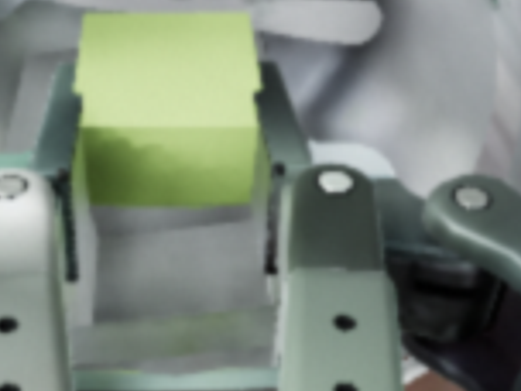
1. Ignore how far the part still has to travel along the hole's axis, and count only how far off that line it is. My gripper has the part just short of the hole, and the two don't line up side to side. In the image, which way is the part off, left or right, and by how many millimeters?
Right, 2.7 mm
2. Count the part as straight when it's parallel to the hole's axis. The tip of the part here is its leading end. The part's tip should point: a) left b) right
b
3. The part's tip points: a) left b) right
a
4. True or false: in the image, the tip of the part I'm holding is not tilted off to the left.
False
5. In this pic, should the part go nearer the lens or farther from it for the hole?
Nearer
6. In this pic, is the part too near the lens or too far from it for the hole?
Too far
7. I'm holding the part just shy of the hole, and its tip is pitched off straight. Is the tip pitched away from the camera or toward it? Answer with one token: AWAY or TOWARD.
AWAY
